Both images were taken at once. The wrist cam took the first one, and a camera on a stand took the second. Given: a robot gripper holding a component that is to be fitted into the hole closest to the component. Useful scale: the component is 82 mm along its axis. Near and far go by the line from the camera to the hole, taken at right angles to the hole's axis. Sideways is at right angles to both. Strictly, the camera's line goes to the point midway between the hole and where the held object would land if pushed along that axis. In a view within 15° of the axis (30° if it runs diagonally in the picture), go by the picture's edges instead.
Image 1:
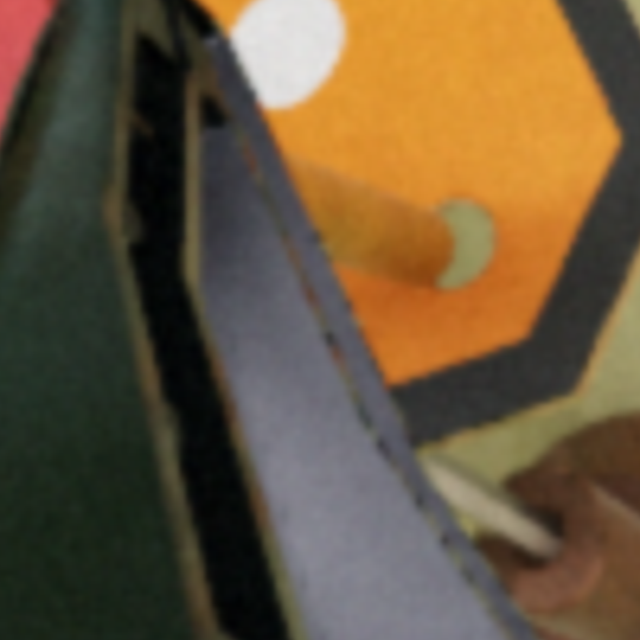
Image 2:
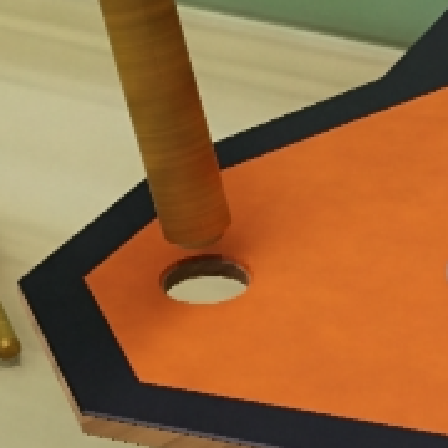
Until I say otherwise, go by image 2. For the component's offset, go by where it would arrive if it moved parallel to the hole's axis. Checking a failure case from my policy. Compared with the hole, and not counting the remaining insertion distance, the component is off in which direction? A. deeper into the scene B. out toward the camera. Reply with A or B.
A
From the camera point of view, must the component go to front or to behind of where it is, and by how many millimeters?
To front, 2.3 mm
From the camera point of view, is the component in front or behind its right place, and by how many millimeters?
Behind, 2.3 mm
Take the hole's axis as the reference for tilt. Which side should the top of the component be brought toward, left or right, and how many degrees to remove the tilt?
Right, 10°
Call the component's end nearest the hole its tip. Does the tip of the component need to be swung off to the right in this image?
No.
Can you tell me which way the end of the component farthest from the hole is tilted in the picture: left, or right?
Left
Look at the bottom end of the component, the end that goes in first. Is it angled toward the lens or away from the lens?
toward
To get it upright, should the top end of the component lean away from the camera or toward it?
toward
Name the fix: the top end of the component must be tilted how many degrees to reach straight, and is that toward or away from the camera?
6 degrees toward the camera
